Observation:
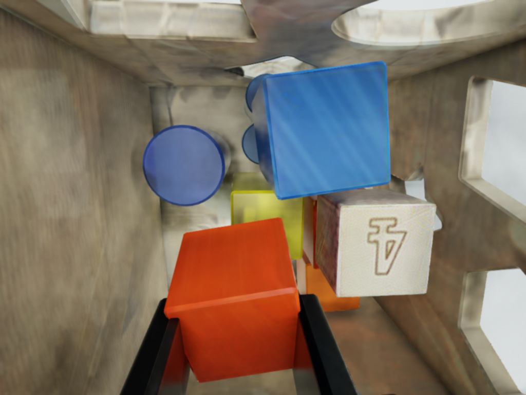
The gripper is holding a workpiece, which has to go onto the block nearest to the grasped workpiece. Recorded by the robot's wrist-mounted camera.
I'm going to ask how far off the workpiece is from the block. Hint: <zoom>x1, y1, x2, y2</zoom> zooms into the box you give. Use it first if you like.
<zoom>120, 145, 370, 395</zoom>
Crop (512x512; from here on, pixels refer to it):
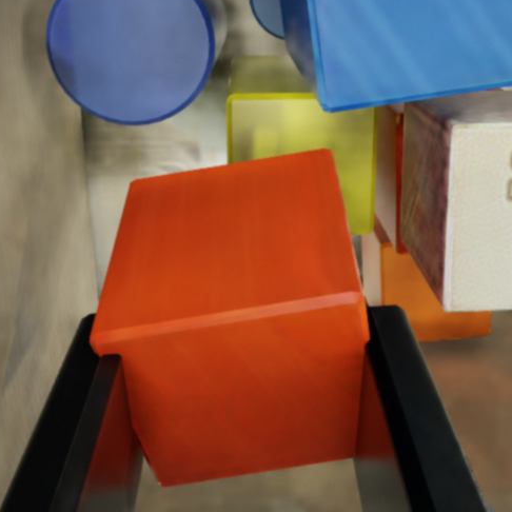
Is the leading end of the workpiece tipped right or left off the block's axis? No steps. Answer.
right
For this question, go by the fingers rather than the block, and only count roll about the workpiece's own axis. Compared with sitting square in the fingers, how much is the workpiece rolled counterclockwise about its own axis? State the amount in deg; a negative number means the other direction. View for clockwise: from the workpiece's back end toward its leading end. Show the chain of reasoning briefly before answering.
Across its leading end, its midline runs from (154, 252) to (342, 221)
Square in the fingers, that would run from (151, 240) to (343, 234)
So it's rolled about 10° counterclockwise
=> 10
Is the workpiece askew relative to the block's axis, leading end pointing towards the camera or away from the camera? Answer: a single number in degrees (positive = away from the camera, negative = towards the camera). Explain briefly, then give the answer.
If it were straight, the workpiece would be seen about 24° from end-on
It's seen about 42° from end-on
Its back end leans 42 - 24 = 18° away from the camera, so its leading end points towards the camera
=> -18
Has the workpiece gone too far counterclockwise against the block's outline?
Yes
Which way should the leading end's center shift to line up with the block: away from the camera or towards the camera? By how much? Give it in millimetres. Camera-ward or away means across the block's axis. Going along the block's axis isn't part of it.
towards, 1.8 mm
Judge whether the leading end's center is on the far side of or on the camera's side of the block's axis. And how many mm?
far side, 1.8 mm
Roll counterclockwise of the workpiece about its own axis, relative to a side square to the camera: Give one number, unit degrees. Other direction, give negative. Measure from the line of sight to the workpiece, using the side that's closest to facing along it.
10
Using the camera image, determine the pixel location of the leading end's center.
(248, 237)
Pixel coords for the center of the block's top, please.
(302, 168)
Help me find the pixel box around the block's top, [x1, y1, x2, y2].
[225, 92, 380, 241]
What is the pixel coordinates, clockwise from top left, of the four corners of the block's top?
(225, 94), (380, 92), (375, 237), (227, 241)
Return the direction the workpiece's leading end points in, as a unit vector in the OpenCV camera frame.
[-0.07, -0.50, 0.86]
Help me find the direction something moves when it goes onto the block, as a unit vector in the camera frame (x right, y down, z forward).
[-0.08, -0.21, 0.97]
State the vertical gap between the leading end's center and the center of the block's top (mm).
22.6 mm
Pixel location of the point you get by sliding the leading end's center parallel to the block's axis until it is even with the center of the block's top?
(247, 186)
